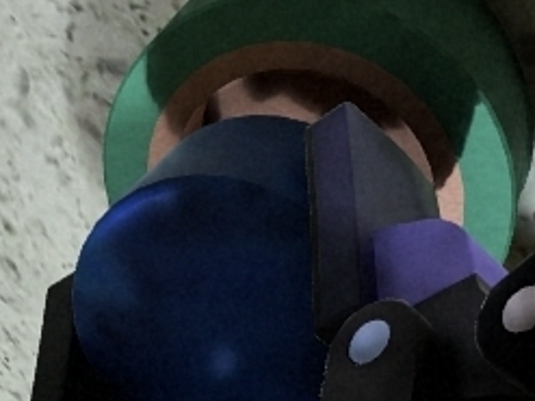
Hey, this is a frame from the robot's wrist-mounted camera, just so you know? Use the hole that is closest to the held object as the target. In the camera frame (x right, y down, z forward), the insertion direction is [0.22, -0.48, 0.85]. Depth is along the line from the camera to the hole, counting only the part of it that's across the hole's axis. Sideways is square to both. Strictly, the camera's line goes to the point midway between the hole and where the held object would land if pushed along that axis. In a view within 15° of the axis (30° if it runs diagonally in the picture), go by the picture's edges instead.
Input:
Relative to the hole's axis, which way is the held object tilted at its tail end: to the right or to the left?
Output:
left
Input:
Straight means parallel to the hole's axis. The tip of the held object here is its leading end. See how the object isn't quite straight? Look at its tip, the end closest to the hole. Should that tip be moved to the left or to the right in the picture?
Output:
Left
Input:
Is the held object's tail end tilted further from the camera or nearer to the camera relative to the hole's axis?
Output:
nearer
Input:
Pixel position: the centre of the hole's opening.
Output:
(302, 195)
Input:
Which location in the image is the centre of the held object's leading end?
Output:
(276, 247)
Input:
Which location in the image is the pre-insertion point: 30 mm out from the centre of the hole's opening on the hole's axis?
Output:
(255, 291)
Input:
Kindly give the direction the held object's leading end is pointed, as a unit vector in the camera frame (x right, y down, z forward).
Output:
[0.27, -0.40, 0.88]
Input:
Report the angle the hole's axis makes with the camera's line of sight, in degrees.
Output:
30
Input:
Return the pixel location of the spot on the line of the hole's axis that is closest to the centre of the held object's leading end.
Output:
(275, 251)
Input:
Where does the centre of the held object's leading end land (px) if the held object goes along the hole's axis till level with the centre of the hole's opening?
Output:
(303, 192)
